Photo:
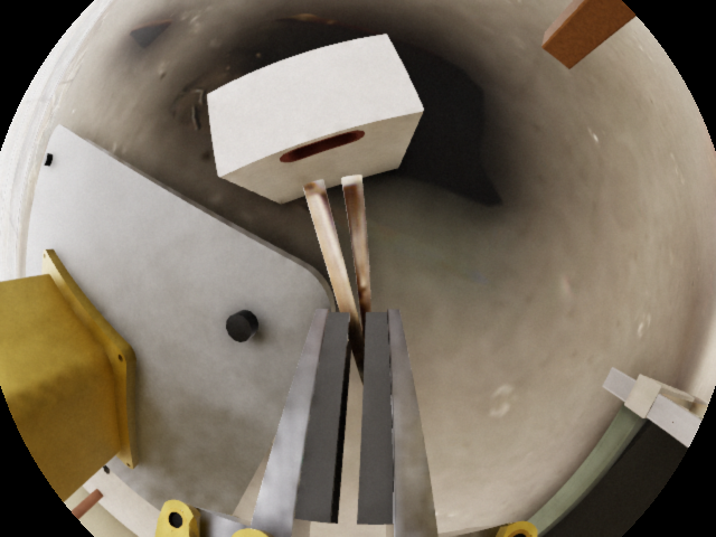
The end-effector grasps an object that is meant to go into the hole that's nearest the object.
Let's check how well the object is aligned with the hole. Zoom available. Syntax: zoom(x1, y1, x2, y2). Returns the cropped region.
zoom(150, 50, 440, 340)
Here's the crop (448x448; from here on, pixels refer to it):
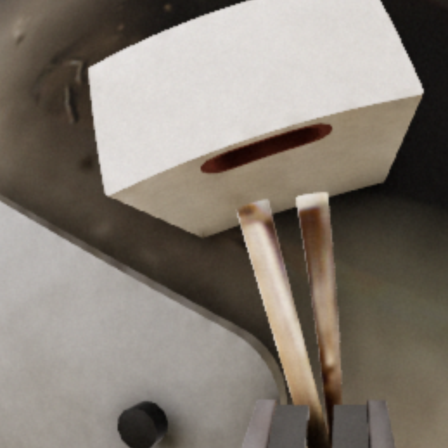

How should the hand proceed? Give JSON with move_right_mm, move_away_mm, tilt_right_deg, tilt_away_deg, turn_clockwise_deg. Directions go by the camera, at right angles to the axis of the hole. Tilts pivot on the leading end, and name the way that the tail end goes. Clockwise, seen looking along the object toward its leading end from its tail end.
{"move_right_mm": 0.0, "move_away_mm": -2.1, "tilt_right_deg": 5, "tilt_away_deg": -4, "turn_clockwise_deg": 0}

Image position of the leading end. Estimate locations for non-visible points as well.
[280, 197]

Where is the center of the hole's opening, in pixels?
[265, 148]

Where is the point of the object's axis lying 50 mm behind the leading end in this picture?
[321, 400]

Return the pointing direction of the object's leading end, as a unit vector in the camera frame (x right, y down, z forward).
[-0.19, -0.97, -0.15]

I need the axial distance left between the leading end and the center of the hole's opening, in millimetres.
12 mm

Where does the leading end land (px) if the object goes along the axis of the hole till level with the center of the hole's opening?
[266, 151]
